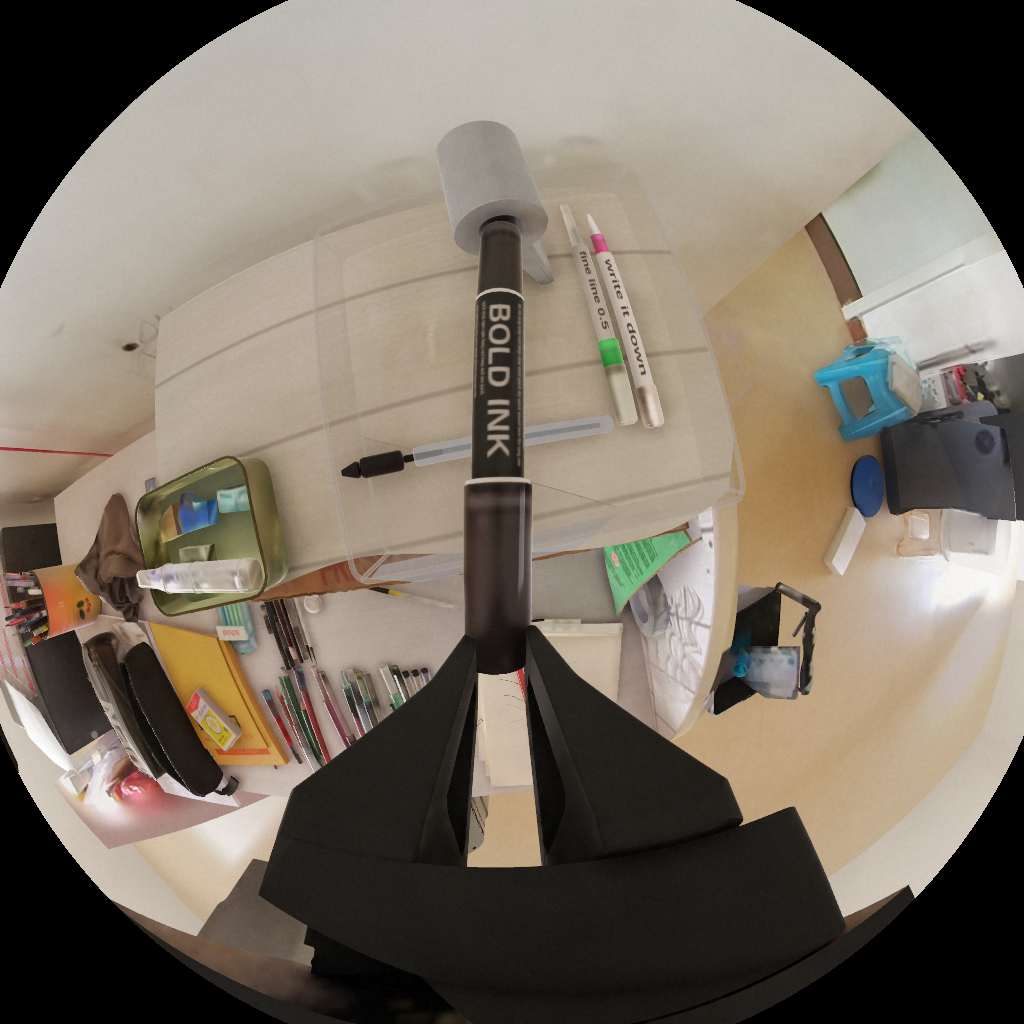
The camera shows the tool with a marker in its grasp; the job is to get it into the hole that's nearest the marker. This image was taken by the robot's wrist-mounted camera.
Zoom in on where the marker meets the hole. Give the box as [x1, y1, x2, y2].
[380, 140, 630, 390]
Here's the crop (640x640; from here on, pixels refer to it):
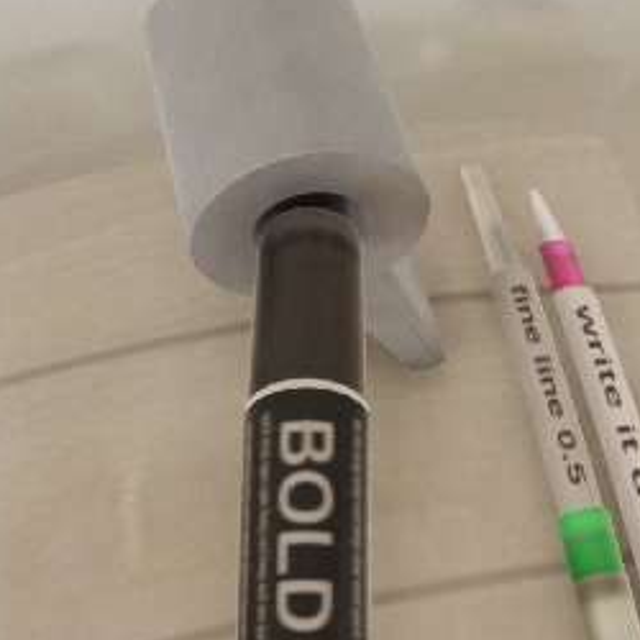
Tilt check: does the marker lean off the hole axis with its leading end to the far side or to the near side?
Far side
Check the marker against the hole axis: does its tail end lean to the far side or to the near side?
Near side
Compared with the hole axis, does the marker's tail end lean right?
No
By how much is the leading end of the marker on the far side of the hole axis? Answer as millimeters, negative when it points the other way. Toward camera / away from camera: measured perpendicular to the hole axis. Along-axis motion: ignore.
-5.7
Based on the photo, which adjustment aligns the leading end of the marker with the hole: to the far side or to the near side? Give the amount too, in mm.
5.7 mm to the far side
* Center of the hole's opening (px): [311, 231]
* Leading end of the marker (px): [312, 231]
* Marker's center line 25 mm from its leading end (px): [310, 366]
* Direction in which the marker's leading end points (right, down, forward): [0.00, -1.00, 0.02]
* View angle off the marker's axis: 47°
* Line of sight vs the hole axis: 51°
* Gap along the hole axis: 4.6 mm
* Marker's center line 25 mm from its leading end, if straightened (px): [350, 369]
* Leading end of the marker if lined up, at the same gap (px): [317, 253]
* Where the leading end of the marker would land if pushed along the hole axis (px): [305, 208]
